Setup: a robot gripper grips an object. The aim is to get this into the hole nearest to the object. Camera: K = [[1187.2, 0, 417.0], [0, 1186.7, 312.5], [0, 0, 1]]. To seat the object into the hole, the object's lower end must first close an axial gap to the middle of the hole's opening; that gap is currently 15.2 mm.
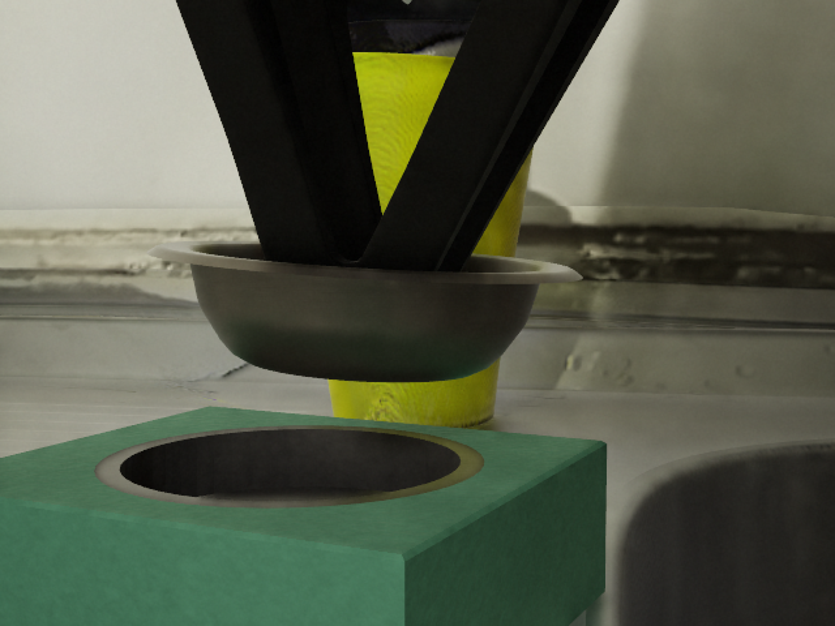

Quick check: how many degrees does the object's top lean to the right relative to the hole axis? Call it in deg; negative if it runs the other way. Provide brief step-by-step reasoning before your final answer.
Lower end at [360, 365]
10 mm back along its center line: [364, 304]
If it were straight, that would be at [360, 304]
The difference has a component of 3.7 px to the right
At about 6.16 px/mm, that's 3.7 / 6.16 = 0.6 mm
Its top leans asin(0.6 / 10) = 3° that way, so its lower end points to the left
Final answer: +3
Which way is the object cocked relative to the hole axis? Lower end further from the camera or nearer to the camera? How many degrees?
1° further
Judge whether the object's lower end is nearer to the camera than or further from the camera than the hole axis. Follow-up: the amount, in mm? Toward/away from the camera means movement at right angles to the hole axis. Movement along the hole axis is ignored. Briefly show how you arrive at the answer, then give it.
Lower end at [360, 365], hole at [292, 460]
Gap along the axis ≈ 15.2 mm
Pushed straight in, it lands at [361, 457]
Its miss has a component of 1.3 px further from the camera
Scale that way ≈ 1.28 px/mm
Offset = 1.3 / 1.28 = 1.0 mm
Final answer: 1.0 mm further
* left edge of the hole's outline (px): [121, 463]
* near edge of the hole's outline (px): [287, 501]
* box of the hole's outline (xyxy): [119, 429, 460, 501]
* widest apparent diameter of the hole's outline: 342 px
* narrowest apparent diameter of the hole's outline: 72 px
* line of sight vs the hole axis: 78°
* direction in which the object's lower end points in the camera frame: [-0.06, 0.99, 0.10]
